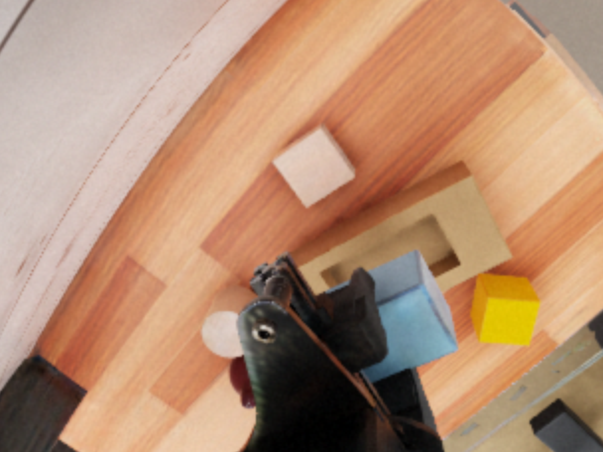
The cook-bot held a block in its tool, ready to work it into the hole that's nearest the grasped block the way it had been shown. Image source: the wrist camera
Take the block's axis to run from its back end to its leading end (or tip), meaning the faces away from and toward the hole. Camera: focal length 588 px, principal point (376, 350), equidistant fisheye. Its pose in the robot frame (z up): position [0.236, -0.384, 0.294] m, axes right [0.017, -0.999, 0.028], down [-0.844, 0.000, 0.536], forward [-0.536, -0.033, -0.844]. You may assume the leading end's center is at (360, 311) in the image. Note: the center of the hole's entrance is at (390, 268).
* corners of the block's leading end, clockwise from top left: (271, 314), (418, 246), (450, 309), (309, 370)
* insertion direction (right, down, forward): [-0.03, -0.54, 0.84]
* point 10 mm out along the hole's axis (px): (391, 277)
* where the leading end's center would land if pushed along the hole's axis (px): (360, 238)
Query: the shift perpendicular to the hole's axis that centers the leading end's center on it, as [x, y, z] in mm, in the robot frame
[-15.8, -15.0, 0.0]
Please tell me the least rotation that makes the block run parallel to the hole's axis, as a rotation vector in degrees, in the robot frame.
[1, 1, 0]
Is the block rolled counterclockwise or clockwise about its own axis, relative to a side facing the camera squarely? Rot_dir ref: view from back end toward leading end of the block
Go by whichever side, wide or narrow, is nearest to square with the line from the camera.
counterclockwise
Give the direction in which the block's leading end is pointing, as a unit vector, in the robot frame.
[0.01, -0.03, -1.00]
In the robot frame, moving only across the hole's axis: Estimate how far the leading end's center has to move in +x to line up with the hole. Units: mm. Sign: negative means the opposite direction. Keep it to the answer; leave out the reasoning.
-15.8
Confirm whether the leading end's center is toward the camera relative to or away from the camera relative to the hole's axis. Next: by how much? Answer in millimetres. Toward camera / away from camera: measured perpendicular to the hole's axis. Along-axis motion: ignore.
toward, 16.9 mm
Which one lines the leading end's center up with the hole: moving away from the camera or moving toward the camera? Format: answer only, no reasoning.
away
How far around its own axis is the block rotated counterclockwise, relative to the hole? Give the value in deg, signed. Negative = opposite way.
-2
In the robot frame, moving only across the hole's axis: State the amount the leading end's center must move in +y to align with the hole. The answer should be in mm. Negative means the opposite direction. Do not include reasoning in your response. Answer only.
-15.0
